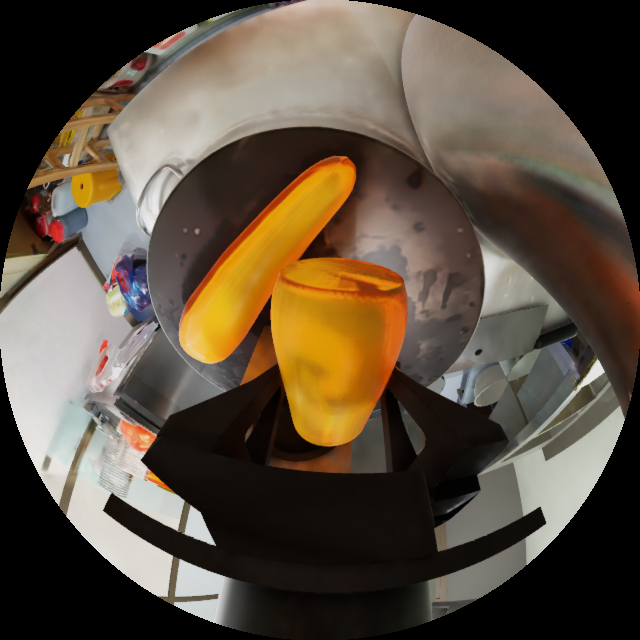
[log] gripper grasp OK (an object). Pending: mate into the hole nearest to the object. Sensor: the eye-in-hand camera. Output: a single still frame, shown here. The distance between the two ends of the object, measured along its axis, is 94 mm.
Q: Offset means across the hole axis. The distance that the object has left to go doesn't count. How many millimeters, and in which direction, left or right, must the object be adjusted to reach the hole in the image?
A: 19.3 mm, left

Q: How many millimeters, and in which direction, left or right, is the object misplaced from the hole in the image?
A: 19.3 mm, right

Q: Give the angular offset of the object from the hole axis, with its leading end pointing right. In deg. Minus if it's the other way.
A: -1.5

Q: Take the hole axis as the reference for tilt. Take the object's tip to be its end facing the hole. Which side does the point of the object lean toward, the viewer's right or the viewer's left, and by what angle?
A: The viewer's left, 1.5°

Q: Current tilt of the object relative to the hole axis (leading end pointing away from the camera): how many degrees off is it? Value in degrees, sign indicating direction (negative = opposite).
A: -11.0

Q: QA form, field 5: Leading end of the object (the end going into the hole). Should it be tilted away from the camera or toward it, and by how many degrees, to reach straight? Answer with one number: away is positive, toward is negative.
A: 11.0°

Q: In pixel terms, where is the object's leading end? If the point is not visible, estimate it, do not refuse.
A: (329, 418)

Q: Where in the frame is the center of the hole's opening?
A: (299, 420)

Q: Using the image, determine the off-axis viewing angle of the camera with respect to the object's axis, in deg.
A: 35.5

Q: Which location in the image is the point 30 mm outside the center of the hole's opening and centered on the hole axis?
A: (296, 399)

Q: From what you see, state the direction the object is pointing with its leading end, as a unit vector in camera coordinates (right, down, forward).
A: [-0.04, 0.87, 0.49]

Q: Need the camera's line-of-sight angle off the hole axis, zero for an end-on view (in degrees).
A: 24.0

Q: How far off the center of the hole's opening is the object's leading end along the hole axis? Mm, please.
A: 5.0 mm

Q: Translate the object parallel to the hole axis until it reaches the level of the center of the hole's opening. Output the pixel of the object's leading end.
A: (329, 421)
